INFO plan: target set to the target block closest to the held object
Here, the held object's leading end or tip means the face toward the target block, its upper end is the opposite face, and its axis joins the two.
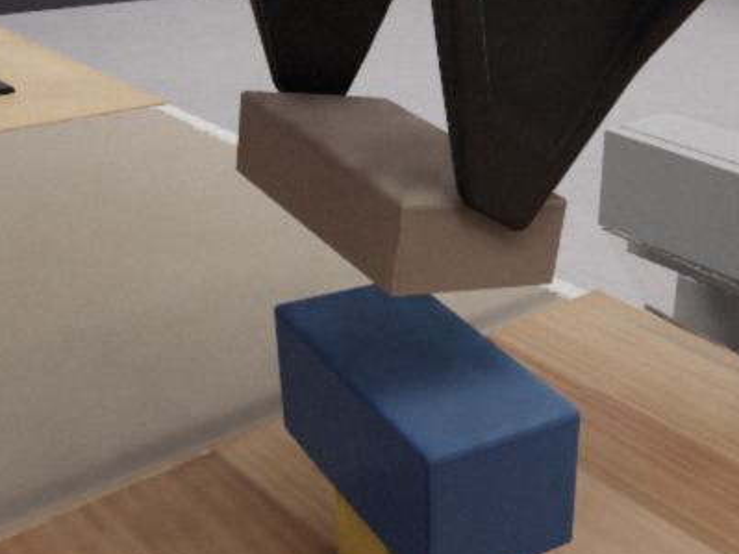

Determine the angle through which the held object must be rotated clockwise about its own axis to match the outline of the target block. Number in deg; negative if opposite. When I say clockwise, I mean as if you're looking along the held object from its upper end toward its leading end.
0

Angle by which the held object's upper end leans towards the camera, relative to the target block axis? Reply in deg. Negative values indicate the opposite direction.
-4

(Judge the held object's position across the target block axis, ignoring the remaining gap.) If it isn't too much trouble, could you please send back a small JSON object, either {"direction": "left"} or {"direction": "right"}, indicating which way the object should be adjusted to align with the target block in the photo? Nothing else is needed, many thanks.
{"direction": "right"}

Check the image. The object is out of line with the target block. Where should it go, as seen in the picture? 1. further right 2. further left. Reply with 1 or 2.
1

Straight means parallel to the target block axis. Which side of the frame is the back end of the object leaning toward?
Right

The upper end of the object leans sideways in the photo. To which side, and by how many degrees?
Right, 8°

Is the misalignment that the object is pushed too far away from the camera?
Yes

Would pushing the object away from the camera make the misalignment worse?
Yes

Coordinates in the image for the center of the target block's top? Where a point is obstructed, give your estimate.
[416, 352]

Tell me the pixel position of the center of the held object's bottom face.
[383, 222]

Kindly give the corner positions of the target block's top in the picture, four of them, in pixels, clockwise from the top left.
[269, 304], [409, 272], [585, 407], [427, 459]

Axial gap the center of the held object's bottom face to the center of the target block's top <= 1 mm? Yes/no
no

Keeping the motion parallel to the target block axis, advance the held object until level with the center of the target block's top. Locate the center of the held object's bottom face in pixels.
[387, 335]

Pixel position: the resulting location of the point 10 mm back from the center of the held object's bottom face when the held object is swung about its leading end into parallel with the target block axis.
[381, 163]
